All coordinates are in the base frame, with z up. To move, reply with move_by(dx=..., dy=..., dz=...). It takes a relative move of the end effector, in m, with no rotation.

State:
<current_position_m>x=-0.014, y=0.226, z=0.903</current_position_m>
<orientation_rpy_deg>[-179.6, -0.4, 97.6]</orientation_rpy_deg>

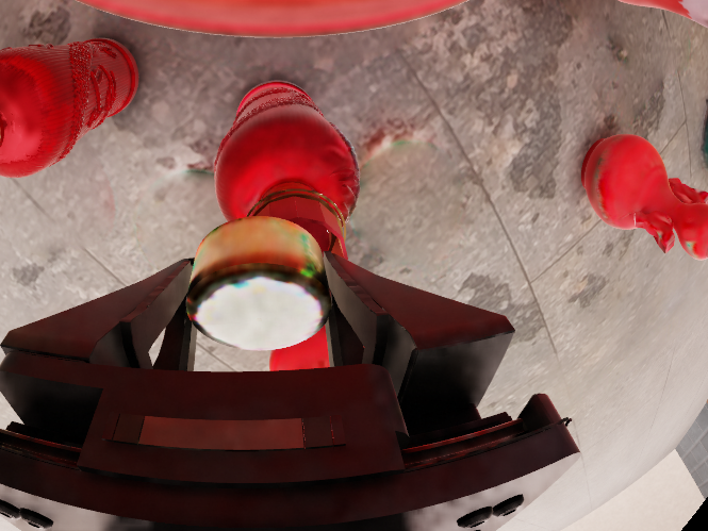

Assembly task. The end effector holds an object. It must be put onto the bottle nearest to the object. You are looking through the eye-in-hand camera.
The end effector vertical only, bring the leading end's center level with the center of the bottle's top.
move_by(dx=0.000, dy=0.000, dz=-0.011)
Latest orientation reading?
[-179.6, -0.4, 97.6]
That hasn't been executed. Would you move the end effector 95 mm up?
move_by(dx=0.000, dy=0.000, dz=0.095)
